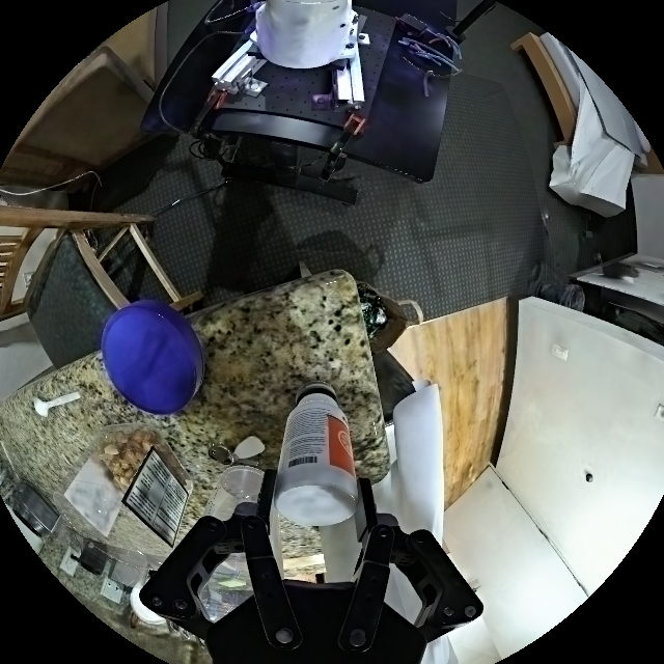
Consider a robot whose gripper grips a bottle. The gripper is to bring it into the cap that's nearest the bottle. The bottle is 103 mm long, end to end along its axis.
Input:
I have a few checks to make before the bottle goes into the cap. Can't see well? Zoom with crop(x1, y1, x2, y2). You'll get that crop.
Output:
crop(230, 350, 410, 530)
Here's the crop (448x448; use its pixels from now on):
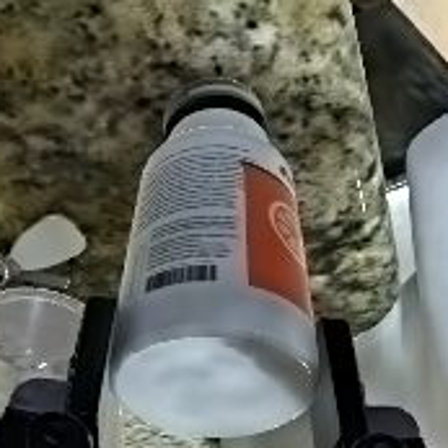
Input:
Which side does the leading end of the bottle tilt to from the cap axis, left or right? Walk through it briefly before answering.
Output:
Leading end at [218, 151]
50 mm back along its center line: [216, 245]
If it were straight, that would be at [233, 246]
The difference has a component of 16.9 px left
At about 3.4 px/mm, that's 16.9 / 3.4 = 5.0 mm
Its back end leans asin(5.0 / 50) = 6° that way, so its leading end points right
=> Right
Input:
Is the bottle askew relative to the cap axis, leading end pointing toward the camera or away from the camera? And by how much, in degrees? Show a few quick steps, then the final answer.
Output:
If it were straight, the bottle would be seen about 36° from end-on
It's seen about 35° from end-on
Its back end leans 36 - 35 = 1° toward the camera, so its leading end points away from the camera
=> Away, 1 degree
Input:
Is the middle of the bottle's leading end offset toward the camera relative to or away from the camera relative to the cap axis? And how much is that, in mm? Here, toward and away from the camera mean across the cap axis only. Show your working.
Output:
Leading end at [218, 151], cap at [216, 138]
Gap along the axis ≈ 12.7 mm
Pushed straight in, it lands at [215, 132]
Its miss has a component of 6.9 px toward the camera
Scale that way ≈ 2.15 px/mm
Offset = 6.9 / 2.15 = 3.2 mm
=> Toward, 3.2 mm
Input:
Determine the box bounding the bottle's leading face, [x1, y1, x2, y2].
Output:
[167, 108, 269, 190]
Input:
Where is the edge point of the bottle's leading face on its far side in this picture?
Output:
[224, 190]
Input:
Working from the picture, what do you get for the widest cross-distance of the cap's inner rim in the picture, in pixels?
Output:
97 px
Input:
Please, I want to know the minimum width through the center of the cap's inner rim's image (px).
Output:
79 px
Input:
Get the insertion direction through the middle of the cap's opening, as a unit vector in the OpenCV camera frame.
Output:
[-0.14, -0.31, 0.94]
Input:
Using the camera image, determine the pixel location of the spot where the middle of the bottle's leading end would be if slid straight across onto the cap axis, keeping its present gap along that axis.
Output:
[219, 158]
